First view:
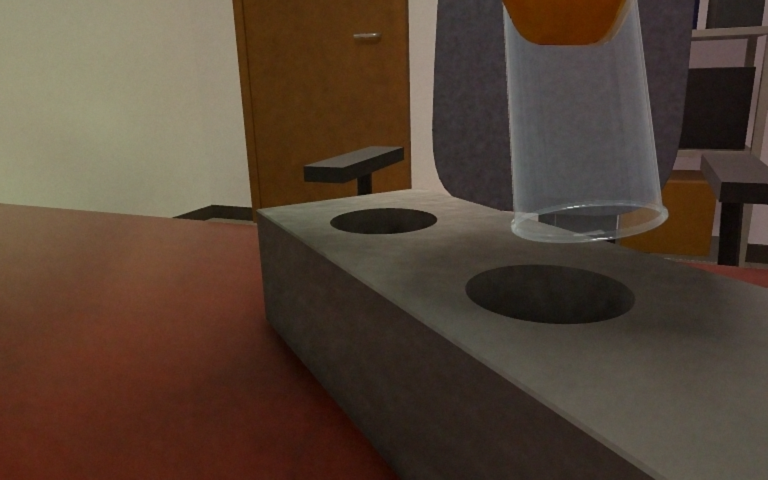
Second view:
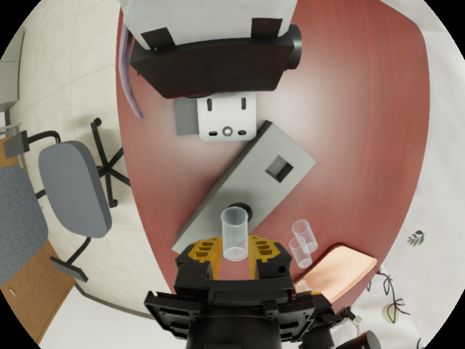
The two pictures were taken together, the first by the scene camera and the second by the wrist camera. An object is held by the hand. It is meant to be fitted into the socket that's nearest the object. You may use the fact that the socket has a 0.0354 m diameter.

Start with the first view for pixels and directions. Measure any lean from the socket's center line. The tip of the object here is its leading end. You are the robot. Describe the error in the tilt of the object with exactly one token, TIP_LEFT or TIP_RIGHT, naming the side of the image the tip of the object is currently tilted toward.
TIP_RIGHT

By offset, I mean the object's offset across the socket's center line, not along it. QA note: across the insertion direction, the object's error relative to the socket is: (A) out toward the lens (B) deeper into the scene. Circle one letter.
B

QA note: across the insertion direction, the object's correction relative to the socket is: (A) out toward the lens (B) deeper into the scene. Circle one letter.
A

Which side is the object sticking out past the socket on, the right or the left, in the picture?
right
